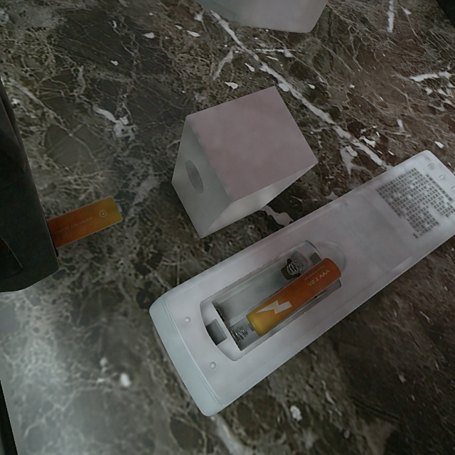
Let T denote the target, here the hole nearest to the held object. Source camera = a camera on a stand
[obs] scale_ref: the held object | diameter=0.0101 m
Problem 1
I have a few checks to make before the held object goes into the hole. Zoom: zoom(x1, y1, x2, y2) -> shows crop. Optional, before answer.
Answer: zoom(30, 60, 290, 320)
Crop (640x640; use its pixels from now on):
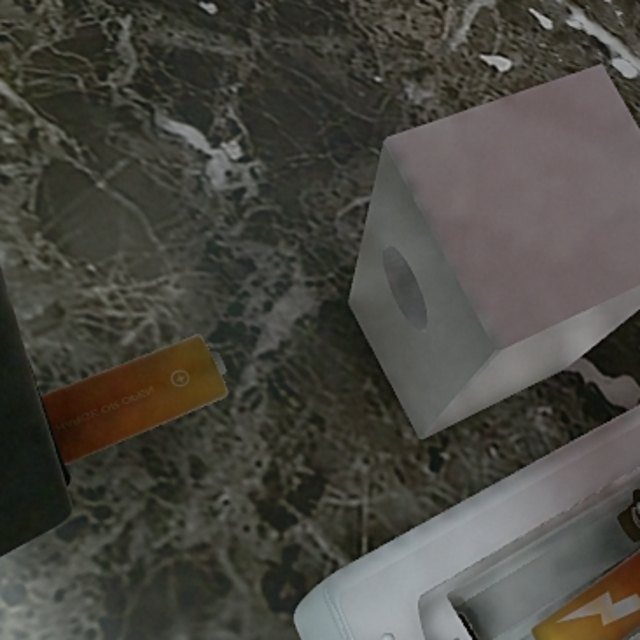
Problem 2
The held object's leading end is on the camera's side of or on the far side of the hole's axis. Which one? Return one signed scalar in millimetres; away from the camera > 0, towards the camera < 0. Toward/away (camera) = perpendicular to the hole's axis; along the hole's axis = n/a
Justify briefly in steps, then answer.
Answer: Leading end at [222, 361], hole at [404, 288]
Gap along the axis ≈ 30.0 mm
Pushed straight in, it lands at [398, 288]
Its miss has a component of 5.5 px away from the camera
Scale that way ≈ 1.82 px/mm
Offset = 5.5 / 1.82 = 3.0 mm
Answer: 3.0
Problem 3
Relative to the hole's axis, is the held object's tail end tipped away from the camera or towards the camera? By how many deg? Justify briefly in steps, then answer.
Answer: If it were straight, the held object would be seen about 87° from end-on
It's seen about 87° from end-on
Its tail end leans 87 - 87 = 0°
Answer: 0°
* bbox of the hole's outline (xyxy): [382, 244, 427, 331]
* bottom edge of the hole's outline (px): [422, 331]
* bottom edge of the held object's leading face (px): [236, 391]
